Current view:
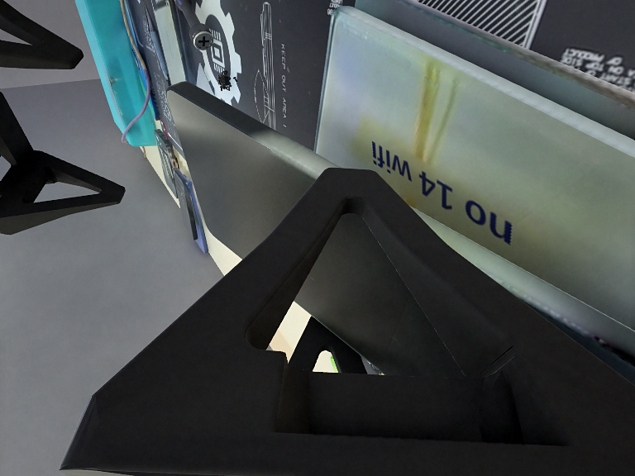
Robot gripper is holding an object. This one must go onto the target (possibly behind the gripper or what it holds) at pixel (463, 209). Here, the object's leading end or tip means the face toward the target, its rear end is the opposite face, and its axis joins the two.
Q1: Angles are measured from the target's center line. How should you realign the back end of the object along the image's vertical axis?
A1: Tilt it up
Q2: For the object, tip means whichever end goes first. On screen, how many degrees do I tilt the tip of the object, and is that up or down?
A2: 16°, down
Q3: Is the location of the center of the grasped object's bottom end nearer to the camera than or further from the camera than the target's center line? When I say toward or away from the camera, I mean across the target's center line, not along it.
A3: further
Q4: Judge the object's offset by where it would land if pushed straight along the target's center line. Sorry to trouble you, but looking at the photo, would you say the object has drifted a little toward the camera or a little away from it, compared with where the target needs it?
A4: away
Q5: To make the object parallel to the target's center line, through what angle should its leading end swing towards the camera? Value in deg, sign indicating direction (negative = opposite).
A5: 4
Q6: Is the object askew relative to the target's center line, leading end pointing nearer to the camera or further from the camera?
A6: further
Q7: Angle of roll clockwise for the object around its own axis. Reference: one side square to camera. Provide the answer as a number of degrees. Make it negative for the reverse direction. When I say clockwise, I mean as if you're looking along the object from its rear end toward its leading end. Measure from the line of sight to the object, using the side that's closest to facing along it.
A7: -21
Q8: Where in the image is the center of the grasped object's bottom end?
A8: x=344, y=259
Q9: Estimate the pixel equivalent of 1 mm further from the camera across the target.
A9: 2.6
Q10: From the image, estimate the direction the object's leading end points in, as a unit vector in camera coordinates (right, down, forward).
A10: [0.65, -0.55, 0.52]
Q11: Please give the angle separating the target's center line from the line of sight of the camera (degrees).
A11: 40
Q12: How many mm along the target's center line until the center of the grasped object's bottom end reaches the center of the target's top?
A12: 28.2 mm
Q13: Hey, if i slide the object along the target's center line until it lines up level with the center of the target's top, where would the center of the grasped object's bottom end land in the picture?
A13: x=398, y=235
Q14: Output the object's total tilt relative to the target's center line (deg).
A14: 17
